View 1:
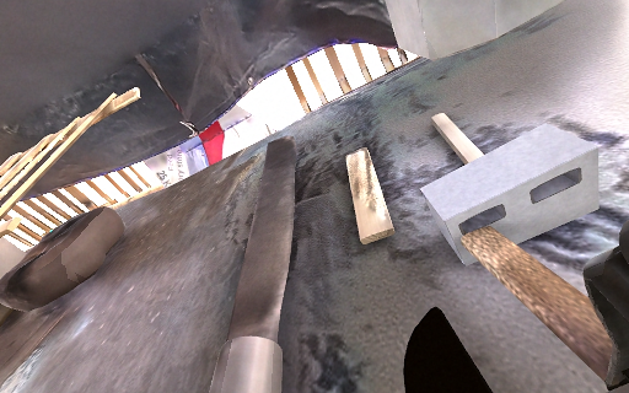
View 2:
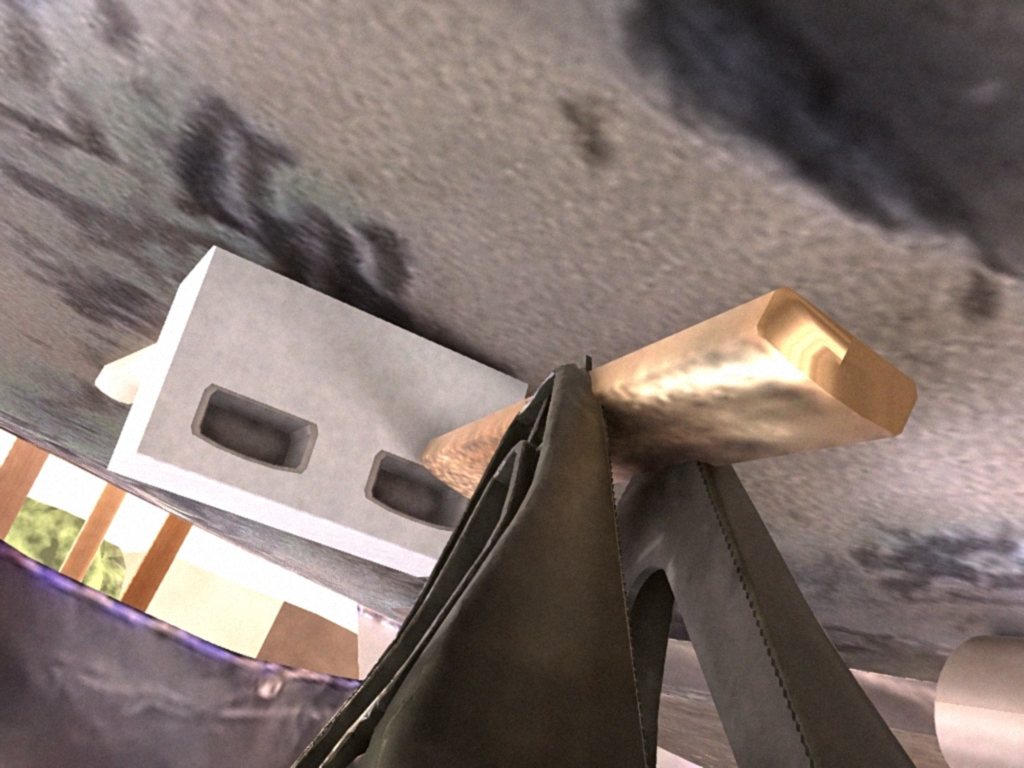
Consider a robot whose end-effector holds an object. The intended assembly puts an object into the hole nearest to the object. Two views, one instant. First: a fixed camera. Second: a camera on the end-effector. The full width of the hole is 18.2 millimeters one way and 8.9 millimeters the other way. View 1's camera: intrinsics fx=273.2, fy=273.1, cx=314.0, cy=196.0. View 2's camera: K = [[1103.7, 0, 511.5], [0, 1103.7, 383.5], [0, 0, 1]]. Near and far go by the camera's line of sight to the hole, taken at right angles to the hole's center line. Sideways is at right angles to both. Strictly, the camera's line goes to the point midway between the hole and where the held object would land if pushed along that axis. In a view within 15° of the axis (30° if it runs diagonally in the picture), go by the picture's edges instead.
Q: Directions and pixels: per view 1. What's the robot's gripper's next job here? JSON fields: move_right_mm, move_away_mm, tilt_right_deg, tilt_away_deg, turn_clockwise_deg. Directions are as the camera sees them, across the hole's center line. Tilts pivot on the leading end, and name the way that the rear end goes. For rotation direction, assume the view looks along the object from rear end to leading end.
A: {"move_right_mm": 6.4, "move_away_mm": -4.5, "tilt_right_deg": -8, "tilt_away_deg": 2, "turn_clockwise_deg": -14}
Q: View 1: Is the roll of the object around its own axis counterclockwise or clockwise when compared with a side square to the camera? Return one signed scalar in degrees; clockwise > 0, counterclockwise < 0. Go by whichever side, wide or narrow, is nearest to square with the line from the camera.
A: +31
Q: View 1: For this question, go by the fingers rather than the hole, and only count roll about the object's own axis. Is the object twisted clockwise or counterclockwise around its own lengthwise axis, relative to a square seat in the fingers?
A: clockwise
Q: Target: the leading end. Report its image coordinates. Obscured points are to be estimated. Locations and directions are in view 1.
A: (475, 235)
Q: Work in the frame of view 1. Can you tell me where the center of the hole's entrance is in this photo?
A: (482, 219)
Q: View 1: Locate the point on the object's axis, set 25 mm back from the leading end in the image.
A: (519, 271)
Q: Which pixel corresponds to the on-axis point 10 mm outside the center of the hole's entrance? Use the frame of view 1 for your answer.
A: (495, 234)
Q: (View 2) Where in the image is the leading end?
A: (458, 472)
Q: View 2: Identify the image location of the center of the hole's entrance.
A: (420, 494)
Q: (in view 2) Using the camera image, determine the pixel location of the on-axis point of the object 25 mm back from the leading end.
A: (503, 460)
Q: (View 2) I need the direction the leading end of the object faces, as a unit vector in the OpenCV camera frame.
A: [-0.34, 0.16, 0.93]
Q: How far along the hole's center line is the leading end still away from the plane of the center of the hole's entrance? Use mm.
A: 1.6 mm
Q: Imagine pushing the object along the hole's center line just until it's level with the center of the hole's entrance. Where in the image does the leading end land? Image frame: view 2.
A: (454, 473)
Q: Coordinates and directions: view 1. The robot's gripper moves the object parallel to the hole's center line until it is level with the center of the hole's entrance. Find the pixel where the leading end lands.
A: (473, 232)
